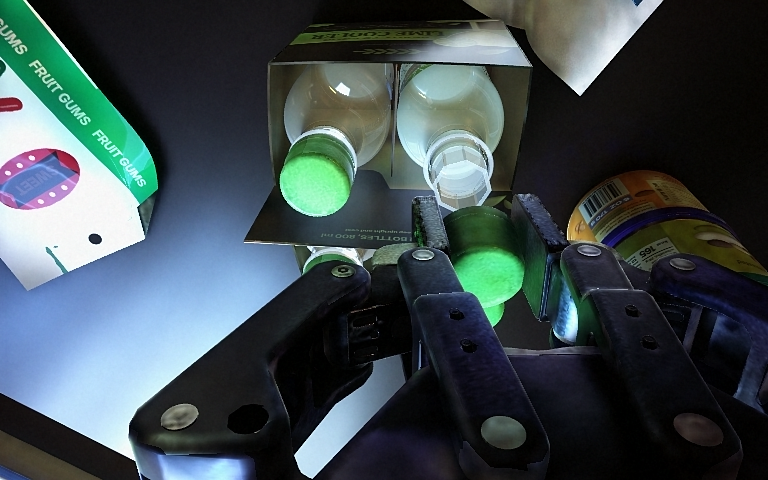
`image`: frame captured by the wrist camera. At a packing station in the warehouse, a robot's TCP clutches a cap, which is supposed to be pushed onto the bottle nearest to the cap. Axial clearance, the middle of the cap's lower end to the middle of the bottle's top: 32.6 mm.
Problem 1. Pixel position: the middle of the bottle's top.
[461, 187]
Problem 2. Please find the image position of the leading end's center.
[473, 239]
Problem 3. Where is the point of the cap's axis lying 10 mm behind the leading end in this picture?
[478, 261]
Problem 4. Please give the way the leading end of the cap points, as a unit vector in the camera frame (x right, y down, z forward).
[-0.02, -0.64, 0.77]
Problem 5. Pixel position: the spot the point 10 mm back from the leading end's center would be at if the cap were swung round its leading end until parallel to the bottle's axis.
[476, 257]
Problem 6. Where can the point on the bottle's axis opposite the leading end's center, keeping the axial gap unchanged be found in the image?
[470, 234]
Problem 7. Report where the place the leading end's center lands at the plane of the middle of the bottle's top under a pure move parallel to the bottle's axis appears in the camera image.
[464, 192]
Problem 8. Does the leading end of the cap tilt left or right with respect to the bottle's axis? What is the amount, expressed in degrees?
1 degree left
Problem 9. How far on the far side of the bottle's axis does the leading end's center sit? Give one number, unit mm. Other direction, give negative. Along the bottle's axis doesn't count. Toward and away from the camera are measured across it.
2.1
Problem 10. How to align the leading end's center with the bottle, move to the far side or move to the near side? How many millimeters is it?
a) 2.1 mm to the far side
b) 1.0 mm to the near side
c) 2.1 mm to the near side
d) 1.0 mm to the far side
c
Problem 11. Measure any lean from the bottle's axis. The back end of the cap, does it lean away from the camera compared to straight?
Yes
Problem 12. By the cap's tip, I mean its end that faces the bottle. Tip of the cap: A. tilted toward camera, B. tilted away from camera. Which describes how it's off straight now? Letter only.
A
